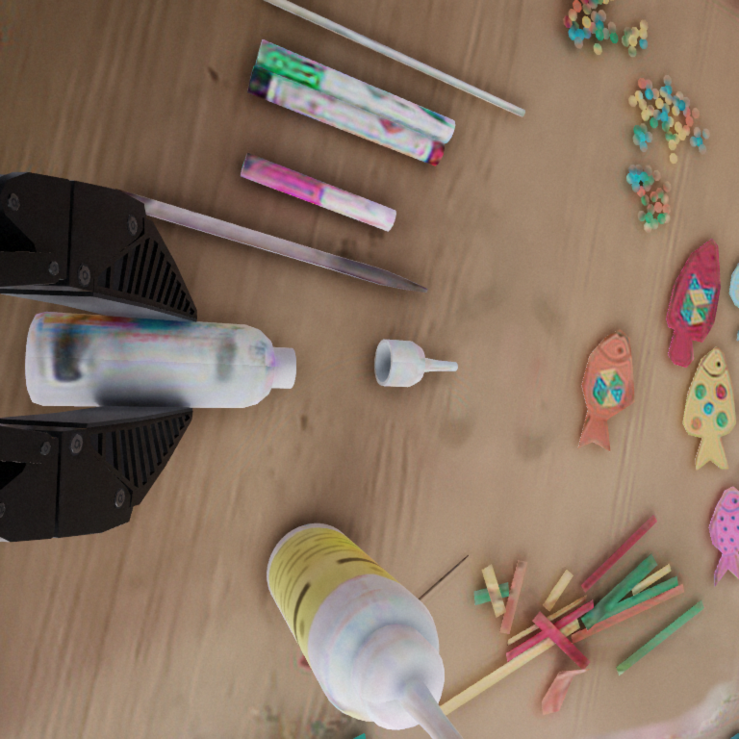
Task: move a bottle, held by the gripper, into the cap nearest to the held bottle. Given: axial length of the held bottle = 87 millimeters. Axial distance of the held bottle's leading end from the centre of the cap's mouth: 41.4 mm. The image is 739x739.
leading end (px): (291, 368)
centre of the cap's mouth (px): (383, 362)
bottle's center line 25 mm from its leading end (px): (224, 365)
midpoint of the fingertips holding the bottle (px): (157, 363)
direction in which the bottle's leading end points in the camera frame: [0.92, 0.04, 0.38]
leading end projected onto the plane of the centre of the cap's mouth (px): (390, 373)
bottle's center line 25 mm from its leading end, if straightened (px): (224, 364)

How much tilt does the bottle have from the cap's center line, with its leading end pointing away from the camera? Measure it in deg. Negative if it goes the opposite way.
1

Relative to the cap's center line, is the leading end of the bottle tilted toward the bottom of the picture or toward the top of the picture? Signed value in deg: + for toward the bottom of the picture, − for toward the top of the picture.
-1

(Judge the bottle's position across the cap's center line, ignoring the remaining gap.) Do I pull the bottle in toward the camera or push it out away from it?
Push it out away from the camera, 8 mm.

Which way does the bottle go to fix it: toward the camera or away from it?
Away from the camera, 8 mm.
